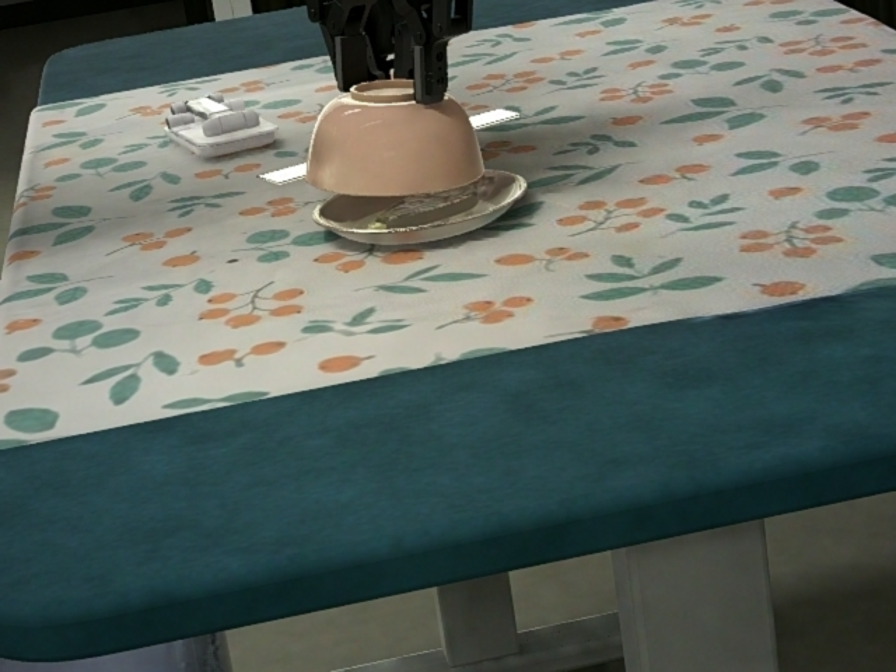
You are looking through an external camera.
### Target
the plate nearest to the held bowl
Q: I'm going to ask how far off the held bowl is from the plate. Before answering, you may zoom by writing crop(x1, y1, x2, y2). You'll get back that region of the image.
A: crop(200, 0, 670, 470)
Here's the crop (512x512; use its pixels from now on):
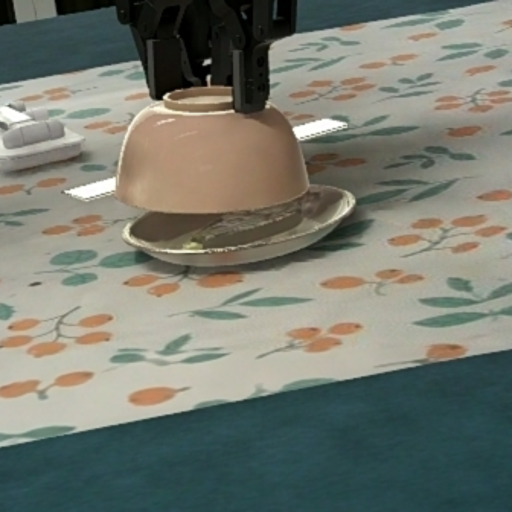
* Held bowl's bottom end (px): x=211, y=190
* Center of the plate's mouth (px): x=238, y=215
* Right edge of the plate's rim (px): x=348, y=199
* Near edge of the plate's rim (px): x=243, y=245
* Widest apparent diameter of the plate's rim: 222 px
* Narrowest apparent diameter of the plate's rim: 57 px
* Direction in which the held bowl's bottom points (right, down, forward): [0.04, 0.95, 0.31]
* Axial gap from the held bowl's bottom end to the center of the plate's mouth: 12 mm
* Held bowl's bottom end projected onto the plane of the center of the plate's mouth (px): x=214, y=209
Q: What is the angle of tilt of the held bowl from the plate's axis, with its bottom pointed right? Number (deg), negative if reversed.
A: -6
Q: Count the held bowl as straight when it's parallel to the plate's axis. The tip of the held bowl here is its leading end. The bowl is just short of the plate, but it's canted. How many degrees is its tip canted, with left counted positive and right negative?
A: +6°
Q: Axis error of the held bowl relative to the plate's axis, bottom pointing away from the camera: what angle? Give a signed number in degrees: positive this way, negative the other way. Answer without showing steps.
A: -1
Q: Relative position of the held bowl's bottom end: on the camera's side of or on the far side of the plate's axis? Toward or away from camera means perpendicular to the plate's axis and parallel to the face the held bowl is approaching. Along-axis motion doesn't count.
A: Far side
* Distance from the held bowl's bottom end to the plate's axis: 28 mm
